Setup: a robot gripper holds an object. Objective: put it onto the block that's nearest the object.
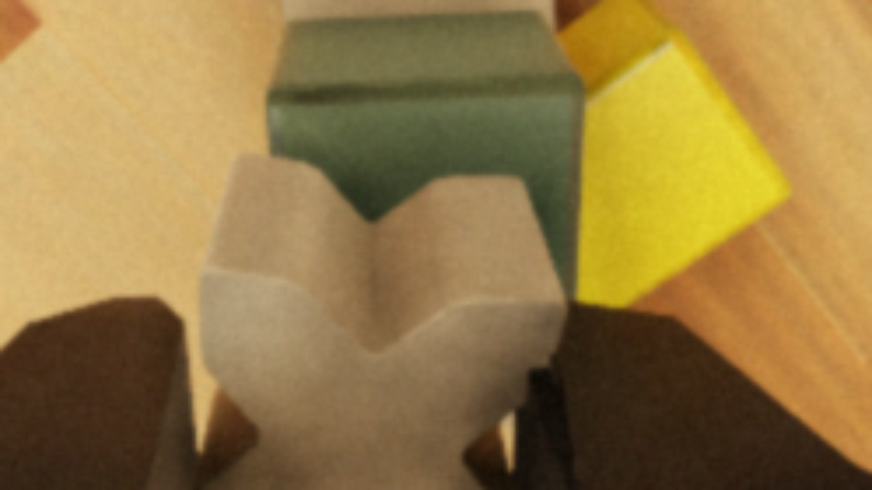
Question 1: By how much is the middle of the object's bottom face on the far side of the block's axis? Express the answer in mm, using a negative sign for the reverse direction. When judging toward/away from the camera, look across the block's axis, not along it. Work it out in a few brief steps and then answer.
Leading end at [363, 297], block at [427, 238]
Gap along the axis ≈ 9.8 mm
Pushed straight on, it lands at [361, 252]
Its miss has a component of 7.8 px to the far side
Scale that way ≈ 9.81 px/mm
Offset = 7.8 / 9.81 = 0.8 mm
Answer: 0.8

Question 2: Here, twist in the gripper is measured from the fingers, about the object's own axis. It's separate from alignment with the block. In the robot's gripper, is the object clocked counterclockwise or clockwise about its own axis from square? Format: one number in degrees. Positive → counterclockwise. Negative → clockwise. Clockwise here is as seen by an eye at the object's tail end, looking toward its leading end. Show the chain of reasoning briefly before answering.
Across its leading end, its midline runs from [222, 283] to [502, 310]
Square in the fingers, that would run from [222, 300] to [504, 293]
So it's rolled about 8° clockwise
Answer: -8

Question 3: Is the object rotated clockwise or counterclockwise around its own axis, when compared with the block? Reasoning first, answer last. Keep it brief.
Across its leading end, its midline runs from [222, 283] to [502, 310]
Matched to the block, that would run from [222, 301] to [504, 292]
So it's rolled about 8° clockwise
Answer: Clockwise
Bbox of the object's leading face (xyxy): [214, 147, 525, 432]
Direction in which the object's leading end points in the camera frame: [0.01, -0.42, 0.91]
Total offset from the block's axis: 6.3 mm
